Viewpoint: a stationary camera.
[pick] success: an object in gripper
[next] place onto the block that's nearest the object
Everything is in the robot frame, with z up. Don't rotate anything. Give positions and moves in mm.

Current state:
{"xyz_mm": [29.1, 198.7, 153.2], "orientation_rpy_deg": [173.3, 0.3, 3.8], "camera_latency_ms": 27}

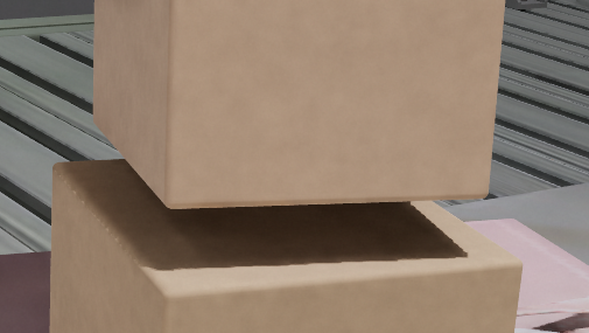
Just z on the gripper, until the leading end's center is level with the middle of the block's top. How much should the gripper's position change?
[0.0, 0.0, -6.5]
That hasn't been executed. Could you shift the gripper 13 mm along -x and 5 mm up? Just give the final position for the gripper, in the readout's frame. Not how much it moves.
[16.1, 198.7, 158.2]
